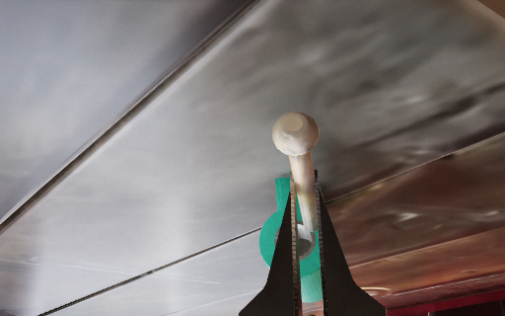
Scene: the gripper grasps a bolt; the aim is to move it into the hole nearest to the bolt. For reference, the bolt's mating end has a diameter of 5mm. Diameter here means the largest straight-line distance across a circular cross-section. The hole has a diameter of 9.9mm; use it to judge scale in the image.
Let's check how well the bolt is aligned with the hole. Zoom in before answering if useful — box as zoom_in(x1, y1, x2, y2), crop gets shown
zoom_in(230, 150, 360, 280)
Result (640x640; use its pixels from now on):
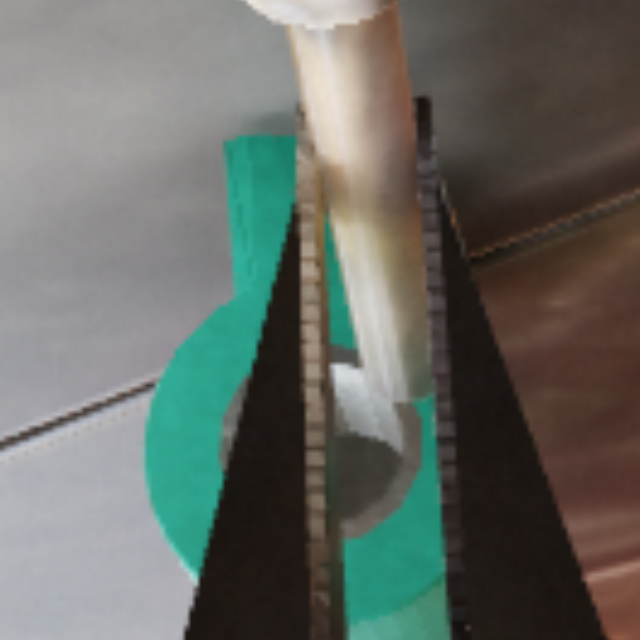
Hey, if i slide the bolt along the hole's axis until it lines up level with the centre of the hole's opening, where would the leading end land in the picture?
[411, 384]
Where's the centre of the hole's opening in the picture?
[320, 442]
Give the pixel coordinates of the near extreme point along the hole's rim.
[347, 521]
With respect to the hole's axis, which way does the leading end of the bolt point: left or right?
left
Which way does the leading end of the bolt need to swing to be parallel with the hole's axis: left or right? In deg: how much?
2° right
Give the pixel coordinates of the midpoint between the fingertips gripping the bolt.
[363, 80]
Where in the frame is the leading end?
[406, 365]
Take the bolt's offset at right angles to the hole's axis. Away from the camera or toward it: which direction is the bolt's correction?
Toward the camera.
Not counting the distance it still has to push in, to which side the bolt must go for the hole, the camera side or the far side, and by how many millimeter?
To the camera side, 1 mm.
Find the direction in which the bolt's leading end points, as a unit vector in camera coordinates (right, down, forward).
[0.16, 0.47, 0.87]
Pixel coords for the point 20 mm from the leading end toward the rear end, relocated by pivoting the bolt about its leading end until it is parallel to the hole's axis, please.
[370, 245]
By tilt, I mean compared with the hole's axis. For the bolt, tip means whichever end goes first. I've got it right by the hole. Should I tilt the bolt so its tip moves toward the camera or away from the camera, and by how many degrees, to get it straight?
Tip away from the camera, 3°
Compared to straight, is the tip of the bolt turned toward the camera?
Yes
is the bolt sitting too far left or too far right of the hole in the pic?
too far right
